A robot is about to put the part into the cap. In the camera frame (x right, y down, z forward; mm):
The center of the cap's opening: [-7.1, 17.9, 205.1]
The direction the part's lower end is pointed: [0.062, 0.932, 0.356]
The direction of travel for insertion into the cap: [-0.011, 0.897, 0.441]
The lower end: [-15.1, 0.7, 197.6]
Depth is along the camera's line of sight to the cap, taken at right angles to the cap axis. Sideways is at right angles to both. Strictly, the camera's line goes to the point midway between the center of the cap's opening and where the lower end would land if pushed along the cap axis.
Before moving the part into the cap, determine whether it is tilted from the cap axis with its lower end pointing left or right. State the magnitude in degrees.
Right, 4°

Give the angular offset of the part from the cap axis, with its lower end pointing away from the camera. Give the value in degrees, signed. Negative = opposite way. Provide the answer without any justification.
-6

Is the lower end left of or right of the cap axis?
Left

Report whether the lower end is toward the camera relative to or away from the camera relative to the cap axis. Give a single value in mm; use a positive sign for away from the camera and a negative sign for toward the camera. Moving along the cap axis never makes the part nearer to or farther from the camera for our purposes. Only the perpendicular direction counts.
1
